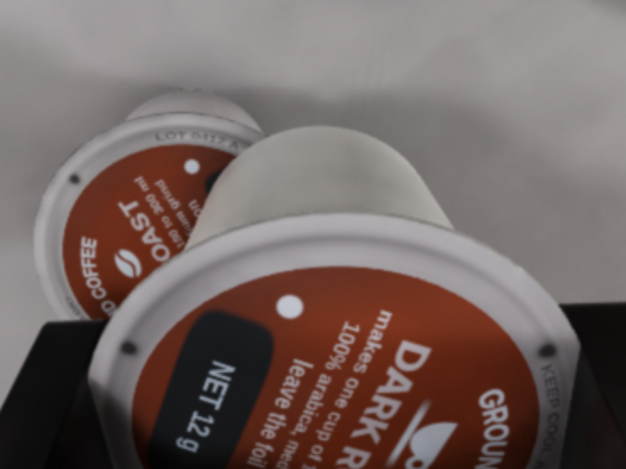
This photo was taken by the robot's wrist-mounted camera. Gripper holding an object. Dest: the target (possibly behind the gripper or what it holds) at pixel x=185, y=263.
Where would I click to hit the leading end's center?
(316, 235)
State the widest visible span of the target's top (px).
261
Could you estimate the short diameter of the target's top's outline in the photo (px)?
228
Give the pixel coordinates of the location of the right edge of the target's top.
(314, 247)
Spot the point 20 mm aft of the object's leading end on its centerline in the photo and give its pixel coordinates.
(321, 303)
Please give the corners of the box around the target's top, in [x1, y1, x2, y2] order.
[53, 137, 312, 366]
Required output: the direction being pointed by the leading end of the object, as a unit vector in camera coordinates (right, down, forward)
[0.05, -0.50, 0.86]
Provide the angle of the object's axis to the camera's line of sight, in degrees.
28
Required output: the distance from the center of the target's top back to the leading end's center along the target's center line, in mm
3
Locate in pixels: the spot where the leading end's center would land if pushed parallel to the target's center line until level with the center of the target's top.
(313, 226)
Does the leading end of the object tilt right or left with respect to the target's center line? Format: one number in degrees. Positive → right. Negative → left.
+7
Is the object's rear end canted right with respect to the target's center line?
no
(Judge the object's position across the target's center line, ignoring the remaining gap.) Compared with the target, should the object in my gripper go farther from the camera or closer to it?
It should go farther from the camera.
